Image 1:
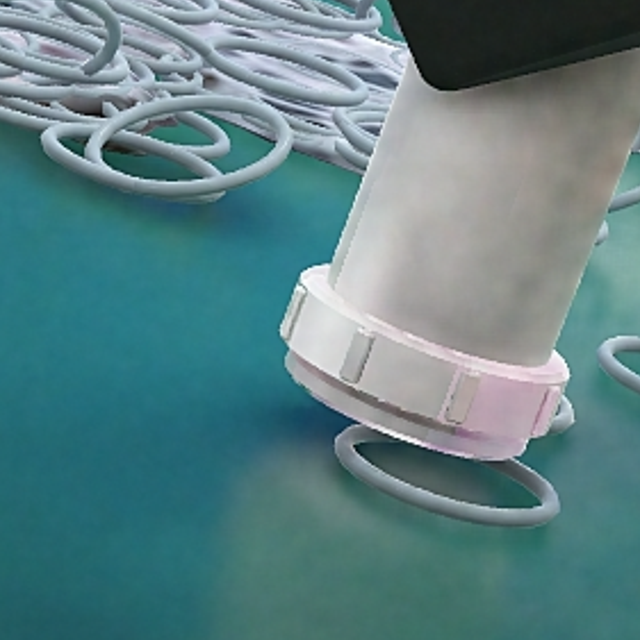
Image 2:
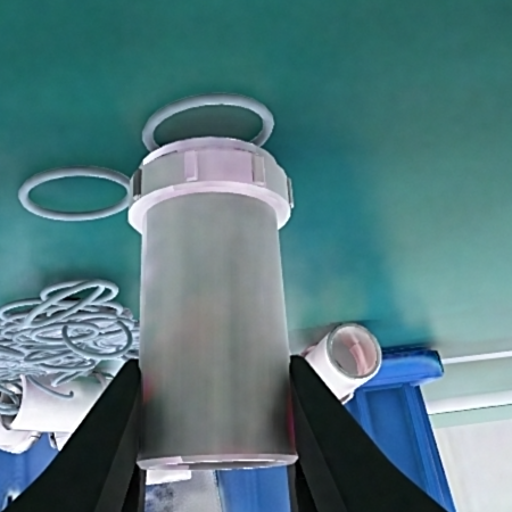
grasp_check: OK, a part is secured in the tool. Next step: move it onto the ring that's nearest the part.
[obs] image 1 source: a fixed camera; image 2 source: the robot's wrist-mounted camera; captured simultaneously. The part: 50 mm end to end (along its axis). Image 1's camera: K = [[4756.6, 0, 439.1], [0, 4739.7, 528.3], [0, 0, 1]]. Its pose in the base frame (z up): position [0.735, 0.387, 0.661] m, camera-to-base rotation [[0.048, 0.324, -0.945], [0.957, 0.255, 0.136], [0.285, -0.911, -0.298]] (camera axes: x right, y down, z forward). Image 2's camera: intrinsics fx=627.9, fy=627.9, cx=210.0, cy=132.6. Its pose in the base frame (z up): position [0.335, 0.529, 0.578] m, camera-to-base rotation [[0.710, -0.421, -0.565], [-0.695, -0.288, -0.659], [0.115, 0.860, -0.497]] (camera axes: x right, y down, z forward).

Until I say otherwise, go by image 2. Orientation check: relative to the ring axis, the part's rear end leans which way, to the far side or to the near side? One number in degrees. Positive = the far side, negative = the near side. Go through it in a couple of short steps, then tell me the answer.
If it were straight, the part would be seen about 64° from end-on
It's seen about 62° from end-on
Its rear end leans 64 - 62 = 2° to the near side, so its leading end points to the far side
Final answer: -2
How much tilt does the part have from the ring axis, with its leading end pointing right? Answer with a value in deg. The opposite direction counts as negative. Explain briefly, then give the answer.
Leading end at (208, 170)
50 mm back along its center line: (217, 462)
If it were straight, that would be at (245, 460)
The difference has a component of 27.4 px left
At about 6.57 px/mm, that's 27.4 / 6.57 = 4.2 mm
Its rear end leans asin(4.2 / 50) = 5° that way, so its leading end points right
Final answer: +5
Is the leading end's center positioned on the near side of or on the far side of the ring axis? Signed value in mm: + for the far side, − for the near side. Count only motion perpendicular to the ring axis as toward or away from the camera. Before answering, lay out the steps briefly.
Image 2: leading end at (208, 170), ring at (208, 136)
Image 1: leading end at (402, 410), ring at (449, 467)
Let g be the gap along the axis, d the offset away from image 2's camera, and s the offset to the right in image 2
s ≈ -0.9 mm
In image 2 it looks 6.5 mm out along the axis: 0.87 g + 0.49 d = 6.5
In image 1 it looks -6.4 mm across the axis (right is positive): -0.84 d - 0.54 s = -6.4
Solving: g = 2.9 mm, d = 8.2 mm
Final answer: +8.2
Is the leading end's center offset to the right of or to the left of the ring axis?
Left
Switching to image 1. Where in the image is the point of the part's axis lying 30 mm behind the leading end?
(504, 145)
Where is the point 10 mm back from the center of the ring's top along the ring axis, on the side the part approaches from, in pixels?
(477, 378)
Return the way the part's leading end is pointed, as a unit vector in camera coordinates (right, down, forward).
[-0.35, 0.91, 0.24]
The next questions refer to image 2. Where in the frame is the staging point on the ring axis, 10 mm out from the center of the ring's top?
(215, 185)
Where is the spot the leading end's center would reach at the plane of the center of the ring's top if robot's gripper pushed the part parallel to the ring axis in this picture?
(206, 157)
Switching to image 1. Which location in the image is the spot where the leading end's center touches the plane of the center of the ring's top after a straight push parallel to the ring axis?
(395, 435)
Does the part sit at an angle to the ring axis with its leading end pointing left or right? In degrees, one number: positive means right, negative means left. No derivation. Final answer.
-4
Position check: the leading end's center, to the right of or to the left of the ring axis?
Left
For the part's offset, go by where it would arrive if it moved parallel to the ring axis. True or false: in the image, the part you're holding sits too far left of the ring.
True
